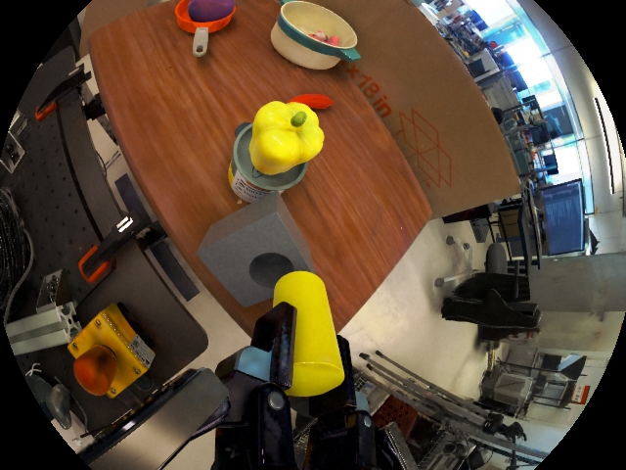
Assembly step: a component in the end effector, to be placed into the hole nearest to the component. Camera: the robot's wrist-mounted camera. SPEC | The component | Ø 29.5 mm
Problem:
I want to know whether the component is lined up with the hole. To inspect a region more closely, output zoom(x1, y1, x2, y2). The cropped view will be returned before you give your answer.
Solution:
zoom(210, 130, 470, 390)
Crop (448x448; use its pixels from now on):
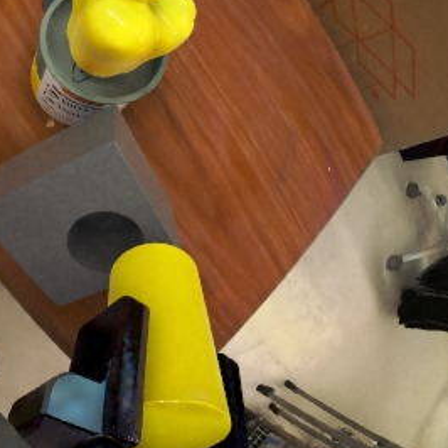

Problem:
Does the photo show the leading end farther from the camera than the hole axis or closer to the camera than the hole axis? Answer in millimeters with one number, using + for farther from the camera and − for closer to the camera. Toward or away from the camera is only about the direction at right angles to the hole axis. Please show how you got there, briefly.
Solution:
Leading end at (154, 278), hole at (105, 243)
Gap along the axis ≈ 29.1 mm
Pushed straight in, it lands at (147, 227)
Its miss has a component of 14.7 px closer to the camera
Scale that way ≈ 1.98 px/mm
Offset = 14.7 / 1.98 = 7.4 mm
=> -7.4

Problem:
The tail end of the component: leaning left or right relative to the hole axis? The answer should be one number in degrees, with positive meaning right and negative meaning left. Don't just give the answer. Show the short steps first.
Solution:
Leading end at (154, 278)
50 mm back along its center line: (163, 406)
If it were straight, that would be at (173, 414)
The difference has a component of 9.8 px left
At about 4.13 px/mm, that's 9.8 / 4.13 = 2.4 mm
Its tail end leans asin(2.4 / 50) = 3° that way, so its leading end points right
=> -3

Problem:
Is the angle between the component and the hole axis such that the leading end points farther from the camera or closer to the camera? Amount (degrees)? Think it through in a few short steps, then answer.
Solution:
If it were straight, the component would be seen about 44° from end-on
It's seen about 39° from end-on
Its tail end leans 44 - 39 = 5° closer to the camera, so its leading end points farther from the camera
=> Farther, 5°
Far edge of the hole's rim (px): (108, 272)
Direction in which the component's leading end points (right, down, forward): [-0.09, -0.41, 0.91]
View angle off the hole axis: 39°
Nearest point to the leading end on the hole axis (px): (104, 296)
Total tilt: 6°
